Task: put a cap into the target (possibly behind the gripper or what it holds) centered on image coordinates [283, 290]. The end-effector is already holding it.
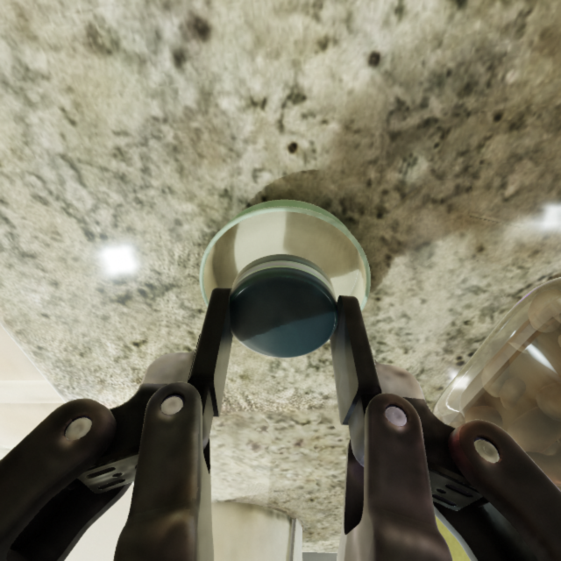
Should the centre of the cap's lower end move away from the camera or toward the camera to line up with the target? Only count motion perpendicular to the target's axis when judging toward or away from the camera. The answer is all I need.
Away
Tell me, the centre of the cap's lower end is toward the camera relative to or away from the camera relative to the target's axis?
Toward
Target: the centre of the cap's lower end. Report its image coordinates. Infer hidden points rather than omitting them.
[282, 298]
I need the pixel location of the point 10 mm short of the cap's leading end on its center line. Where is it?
[281, 315]
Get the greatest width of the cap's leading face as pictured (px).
103 px
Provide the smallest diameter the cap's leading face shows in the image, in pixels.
82 px
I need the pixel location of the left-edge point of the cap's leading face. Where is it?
[231, 295]
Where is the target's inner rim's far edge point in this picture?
[280, 348]
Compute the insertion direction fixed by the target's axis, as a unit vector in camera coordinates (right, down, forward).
[0.04, -0.54, 0.84]
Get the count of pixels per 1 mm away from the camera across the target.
1.9
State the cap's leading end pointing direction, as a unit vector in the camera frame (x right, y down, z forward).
[0.04, -0.56, 0.83]
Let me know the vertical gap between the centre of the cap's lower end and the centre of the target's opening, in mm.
10.5 mm
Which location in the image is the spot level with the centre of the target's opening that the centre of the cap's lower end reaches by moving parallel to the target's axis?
[283, 283]
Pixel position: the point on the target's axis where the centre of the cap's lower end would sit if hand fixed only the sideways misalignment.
[283, 305]
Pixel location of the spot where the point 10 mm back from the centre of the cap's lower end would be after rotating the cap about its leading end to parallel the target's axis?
[281, 314]
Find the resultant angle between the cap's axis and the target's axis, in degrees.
1°
